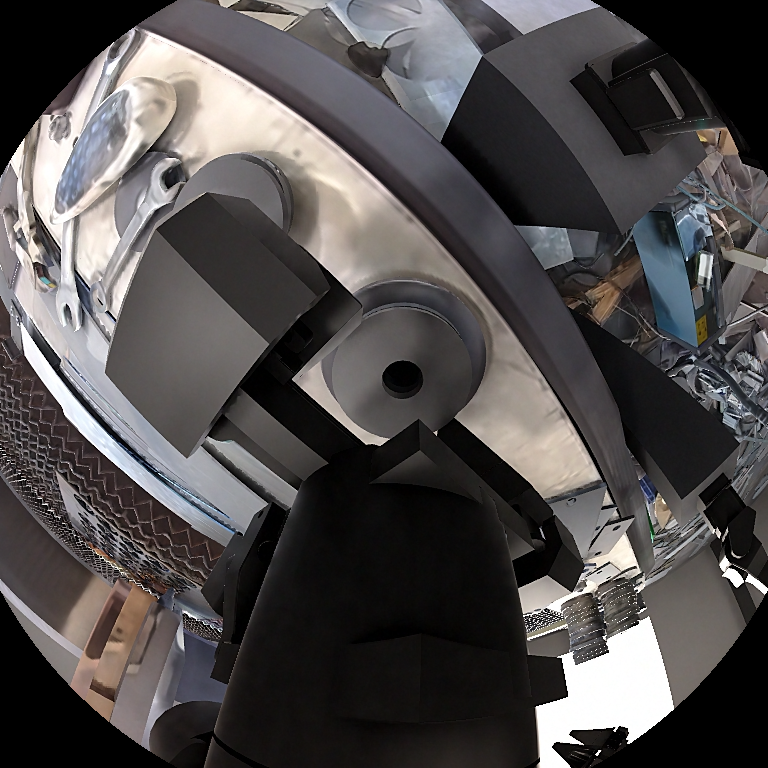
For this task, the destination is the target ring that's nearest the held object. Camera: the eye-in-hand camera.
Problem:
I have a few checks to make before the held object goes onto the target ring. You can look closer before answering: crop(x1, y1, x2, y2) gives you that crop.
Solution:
crop(280, 230, 540, 490)
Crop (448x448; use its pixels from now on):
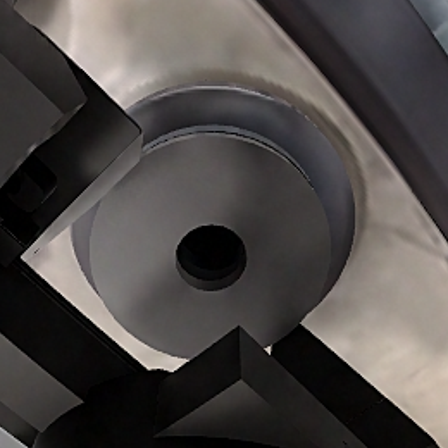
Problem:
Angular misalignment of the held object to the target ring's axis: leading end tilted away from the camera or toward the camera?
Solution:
Away
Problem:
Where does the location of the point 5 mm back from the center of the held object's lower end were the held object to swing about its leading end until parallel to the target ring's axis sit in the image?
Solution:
[210, 257]
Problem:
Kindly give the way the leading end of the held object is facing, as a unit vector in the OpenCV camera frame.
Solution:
[0.02, -0.40, 0.92]
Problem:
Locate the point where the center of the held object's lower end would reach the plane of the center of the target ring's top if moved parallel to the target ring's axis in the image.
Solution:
[210, 240]
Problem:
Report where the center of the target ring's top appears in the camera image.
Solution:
[211, 241]
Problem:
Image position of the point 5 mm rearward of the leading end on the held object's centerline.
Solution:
[210, 255]
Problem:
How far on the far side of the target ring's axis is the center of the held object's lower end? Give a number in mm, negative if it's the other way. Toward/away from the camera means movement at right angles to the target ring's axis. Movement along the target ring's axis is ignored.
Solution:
0
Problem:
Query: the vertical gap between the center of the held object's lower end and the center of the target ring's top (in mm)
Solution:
7
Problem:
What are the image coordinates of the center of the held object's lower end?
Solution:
[210, 249]
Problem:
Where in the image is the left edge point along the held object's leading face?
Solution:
[93, 250]
